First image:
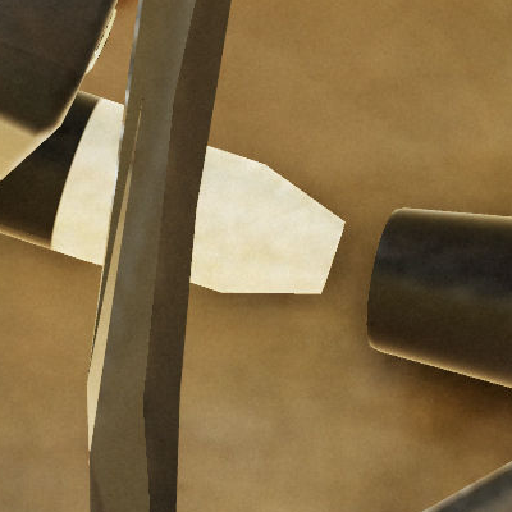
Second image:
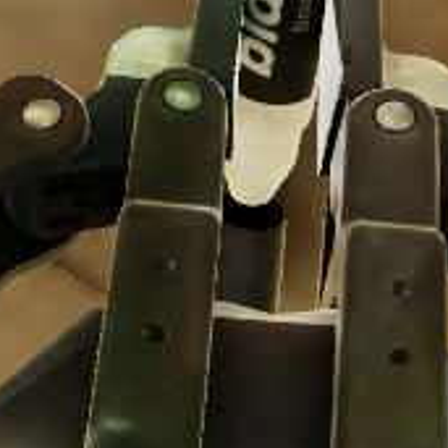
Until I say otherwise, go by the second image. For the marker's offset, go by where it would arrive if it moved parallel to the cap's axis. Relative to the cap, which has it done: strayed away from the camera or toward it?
toward
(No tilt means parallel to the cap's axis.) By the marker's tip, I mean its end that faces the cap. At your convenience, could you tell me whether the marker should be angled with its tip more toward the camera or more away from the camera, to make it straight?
Toward
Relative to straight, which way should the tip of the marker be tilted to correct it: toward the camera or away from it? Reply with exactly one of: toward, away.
toward
